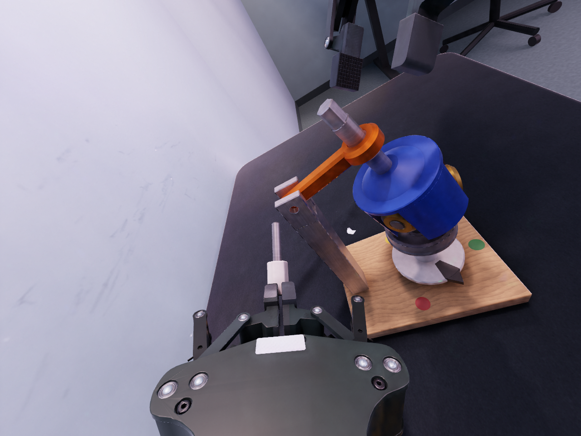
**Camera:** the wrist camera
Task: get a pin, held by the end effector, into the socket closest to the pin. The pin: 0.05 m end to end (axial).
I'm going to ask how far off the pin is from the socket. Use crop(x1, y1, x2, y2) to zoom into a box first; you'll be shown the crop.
crop(220, 180, 320, 280)
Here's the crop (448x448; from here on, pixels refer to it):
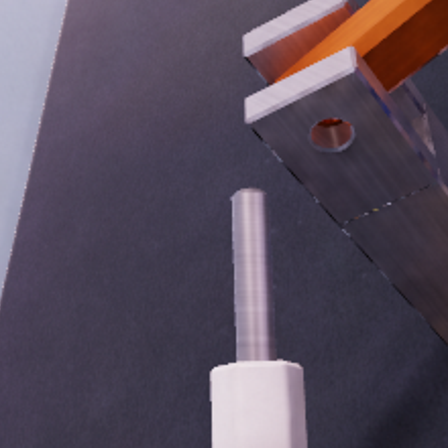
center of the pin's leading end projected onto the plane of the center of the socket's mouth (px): (249, 178)
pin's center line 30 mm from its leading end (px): (257, 378)

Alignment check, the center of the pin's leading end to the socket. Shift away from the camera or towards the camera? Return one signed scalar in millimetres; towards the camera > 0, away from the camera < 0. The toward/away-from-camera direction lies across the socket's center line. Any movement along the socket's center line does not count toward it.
9
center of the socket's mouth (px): (331, 134)
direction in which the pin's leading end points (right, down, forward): [-0.06, -0.95, 0.30]
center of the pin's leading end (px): (250, 191)

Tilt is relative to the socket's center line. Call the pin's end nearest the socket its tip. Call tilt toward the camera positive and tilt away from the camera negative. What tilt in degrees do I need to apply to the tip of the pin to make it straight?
-27°

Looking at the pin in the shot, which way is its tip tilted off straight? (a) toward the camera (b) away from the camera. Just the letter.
a
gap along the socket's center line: 3 mm
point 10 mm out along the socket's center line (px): (336, 180)
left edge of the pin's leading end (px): (231, 192)
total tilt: 27°
